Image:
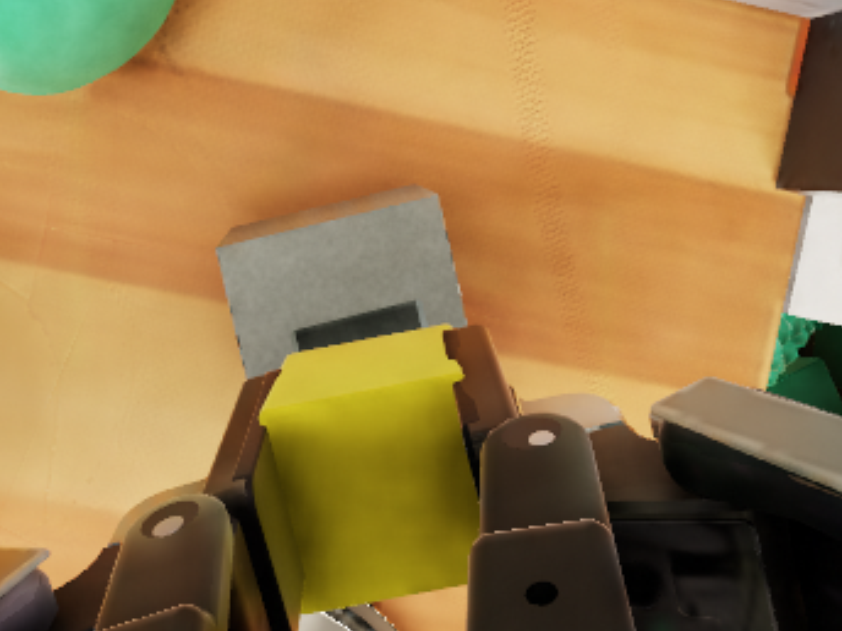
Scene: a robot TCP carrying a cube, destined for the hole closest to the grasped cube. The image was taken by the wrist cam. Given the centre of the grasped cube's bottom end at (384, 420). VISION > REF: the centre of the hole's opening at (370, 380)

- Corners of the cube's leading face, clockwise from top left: (285, 353), (451, 321), (484, 486), (318, 517)
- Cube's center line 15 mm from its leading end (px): (382, 455)
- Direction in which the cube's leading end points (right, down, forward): [0.02, -0.02, 1.00]
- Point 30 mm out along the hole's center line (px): (382, 428)
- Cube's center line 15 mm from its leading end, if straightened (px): (393, 453)
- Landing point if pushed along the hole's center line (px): (366, 352)

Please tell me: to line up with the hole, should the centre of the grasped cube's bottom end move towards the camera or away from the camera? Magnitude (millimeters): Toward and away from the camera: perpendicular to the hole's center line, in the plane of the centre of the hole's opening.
6.4 mm away

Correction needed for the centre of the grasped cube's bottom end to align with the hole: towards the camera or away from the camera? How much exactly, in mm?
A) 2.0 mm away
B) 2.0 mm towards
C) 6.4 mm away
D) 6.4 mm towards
C

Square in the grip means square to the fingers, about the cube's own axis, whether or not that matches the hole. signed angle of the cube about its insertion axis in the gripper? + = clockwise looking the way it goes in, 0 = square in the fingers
+3°

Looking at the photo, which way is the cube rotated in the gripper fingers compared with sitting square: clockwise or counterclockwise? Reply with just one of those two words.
clockwise

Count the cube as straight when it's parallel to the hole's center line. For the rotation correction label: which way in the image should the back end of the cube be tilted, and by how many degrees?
Right, 6°
